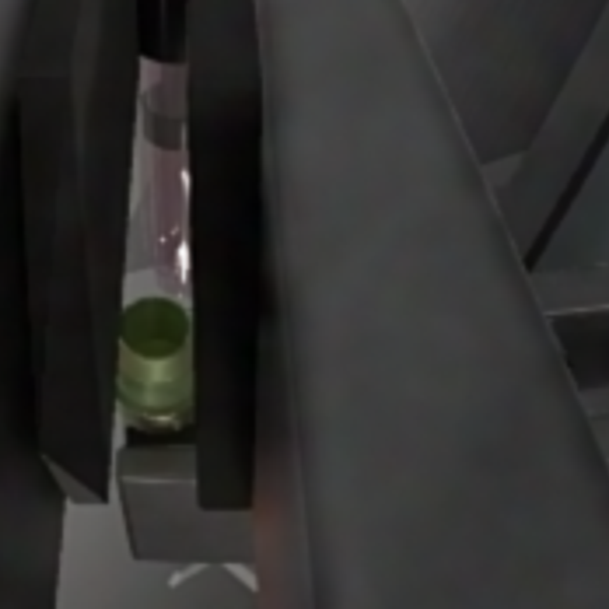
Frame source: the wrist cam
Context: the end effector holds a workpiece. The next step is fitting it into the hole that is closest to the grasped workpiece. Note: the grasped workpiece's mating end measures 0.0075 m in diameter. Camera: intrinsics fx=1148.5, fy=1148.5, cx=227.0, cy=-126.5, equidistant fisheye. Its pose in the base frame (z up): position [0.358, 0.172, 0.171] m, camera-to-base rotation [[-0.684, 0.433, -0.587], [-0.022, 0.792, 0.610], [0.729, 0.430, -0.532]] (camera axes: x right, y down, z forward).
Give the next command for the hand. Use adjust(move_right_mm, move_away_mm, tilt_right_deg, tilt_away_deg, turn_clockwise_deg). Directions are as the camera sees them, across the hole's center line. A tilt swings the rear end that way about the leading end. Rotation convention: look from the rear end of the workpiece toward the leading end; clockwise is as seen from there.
adjust(-3.2, -3.8, 0, -12, 0)
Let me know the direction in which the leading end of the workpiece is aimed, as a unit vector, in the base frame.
[0.14, 0.98, 0.16]
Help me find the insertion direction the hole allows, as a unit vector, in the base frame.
[0.00, 1.00, 0.01]
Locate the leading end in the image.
(182,277)
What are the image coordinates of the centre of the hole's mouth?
(153,327)
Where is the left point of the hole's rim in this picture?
(118,328)
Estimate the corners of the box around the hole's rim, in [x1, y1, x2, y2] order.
[118, 298, 188, 357]
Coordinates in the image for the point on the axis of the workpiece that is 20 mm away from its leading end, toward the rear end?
(177,125)
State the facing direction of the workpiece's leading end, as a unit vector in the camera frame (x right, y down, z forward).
[0.00, 0.90, 0.43]
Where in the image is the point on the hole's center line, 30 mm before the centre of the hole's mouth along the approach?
(140,144)
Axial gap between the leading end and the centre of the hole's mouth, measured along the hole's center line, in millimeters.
3.3 mm
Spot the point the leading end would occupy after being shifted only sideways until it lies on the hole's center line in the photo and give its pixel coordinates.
(152,310)
